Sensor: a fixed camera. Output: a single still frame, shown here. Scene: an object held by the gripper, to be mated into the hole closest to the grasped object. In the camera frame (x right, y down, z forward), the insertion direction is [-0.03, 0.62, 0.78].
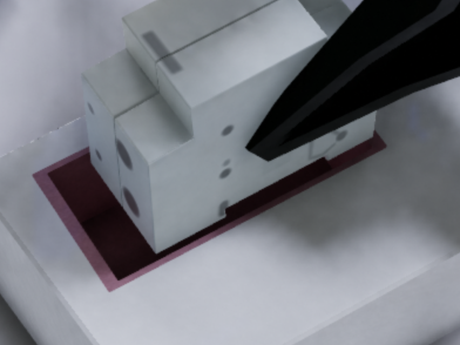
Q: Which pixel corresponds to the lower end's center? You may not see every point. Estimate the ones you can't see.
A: (233, 151)
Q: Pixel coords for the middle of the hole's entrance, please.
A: (211, 160)
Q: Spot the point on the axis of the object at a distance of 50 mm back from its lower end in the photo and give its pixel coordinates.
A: (241, 19)
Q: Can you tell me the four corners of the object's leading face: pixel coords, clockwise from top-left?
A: (83, 167), (305, 54), (380, 135), (155, 254)
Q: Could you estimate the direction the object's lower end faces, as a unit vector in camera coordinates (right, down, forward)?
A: [-0.05, 0.63, 0.77]
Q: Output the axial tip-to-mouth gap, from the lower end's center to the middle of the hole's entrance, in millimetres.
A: 1.1 mm
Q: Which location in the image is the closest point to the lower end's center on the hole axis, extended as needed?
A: (211, 158)
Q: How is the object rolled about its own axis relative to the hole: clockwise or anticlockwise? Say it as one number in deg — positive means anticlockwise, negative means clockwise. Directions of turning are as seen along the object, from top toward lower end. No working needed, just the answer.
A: 1
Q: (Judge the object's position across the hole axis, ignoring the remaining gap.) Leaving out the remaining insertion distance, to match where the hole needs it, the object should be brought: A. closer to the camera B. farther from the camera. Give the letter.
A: A
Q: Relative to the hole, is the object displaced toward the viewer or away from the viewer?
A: Away from the viewer
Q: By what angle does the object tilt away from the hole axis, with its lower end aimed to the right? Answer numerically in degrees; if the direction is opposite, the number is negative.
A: -1
